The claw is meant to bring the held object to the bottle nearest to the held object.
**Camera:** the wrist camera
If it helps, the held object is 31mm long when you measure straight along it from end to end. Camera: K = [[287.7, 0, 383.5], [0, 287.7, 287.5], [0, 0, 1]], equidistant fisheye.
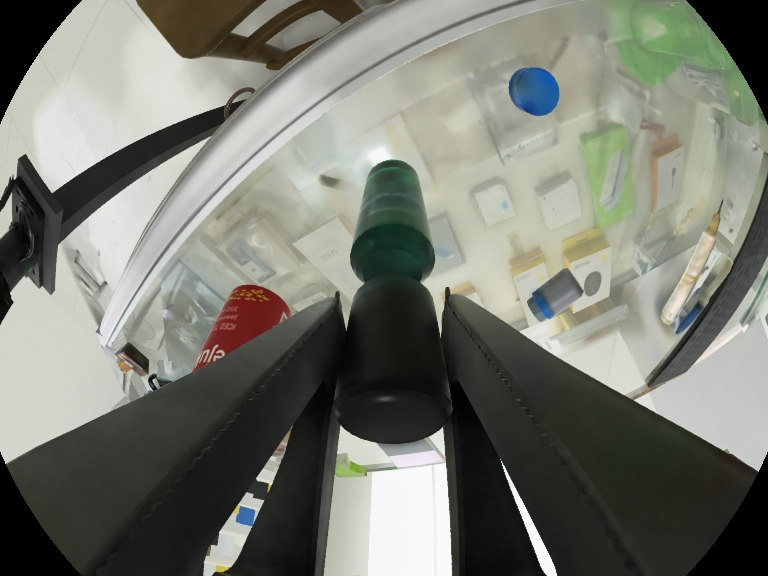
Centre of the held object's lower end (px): (393, 310)
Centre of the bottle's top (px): (392, 273)
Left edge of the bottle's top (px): (360, 273)
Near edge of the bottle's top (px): (392, 246)
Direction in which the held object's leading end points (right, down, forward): [0.03, -0.55, 0.84]
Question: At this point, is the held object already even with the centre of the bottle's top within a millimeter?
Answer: No
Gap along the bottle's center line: 20.5 mm
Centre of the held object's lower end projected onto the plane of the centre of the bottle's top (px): (393, 261)
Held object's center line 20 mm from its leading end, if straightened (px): (392, 380)
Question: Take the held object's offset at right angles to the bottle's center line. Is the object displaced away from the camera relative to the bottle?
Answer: No
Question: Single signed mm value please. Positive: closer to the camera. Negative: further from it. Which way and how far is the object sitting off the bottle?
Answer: 4.9
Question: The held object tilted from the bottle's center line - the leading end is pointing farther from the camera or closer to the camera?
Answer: Farther
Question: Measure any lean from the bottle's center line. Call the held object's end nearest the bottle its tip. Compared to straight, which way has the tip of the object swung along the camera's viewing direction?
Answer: Away from the camera
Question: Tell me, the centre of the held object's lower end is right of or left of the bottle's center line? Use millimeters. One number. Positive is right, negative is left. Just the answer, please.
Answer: +0.2
